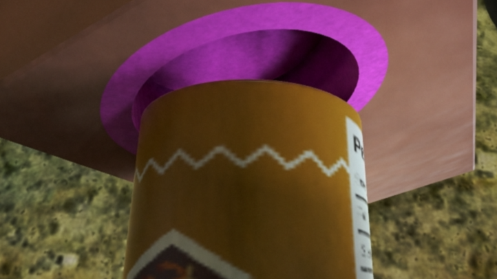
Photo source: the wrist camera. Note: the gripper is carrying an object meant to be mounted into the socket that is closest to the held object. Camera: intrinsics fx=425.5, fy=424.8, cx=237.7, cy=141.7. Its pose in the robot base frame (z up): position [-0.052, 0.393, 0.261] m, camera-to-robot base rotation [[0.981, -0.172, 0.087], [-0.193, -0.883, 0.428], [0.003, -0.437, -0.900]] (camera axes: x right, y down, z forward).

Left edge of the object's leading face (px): (146, 131)
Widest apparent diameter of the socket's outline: 232 px
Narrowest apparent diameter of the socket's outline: 118 px
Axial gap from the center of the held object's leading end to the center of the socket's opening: 0.0057 m
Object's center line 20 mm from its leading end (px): (248, 218)
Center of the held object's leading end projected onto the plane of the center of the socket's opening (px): (245, 107)
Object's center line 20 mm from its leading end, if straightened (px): (270, 214)
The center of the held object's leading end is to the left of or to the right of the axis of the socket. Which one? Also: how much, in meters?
Left, 0.0006 m
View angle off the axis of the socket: 60.3°
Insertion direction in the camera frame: [-0.19, -0.88, 0.43]
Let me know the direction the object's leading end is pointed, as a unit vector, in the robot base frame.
[0.22, 0.97, 0.10]
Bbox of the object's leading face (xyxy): [141, 77, 361, 161]
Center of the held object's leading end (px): (250, 129)
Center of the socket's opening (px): (247, 106)
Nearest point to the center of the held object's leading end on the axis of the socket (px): (252, 128)
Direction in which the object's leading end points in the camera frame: [0.03, -0.94, 0.34]
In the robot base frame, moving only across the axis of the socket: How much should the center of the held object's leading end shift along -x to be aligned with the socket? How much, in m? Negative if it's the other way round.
-0.0005
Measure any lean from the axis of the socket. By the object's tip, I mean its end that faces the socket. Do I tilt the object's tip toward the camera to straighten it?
No.
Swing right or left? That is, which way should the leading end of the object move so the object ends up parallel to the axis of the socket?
Left
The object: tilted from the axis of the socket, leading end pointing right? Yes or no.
Yes
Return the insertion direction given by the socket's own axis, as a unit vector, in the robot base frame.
[0.00, 1.00, 0.00]
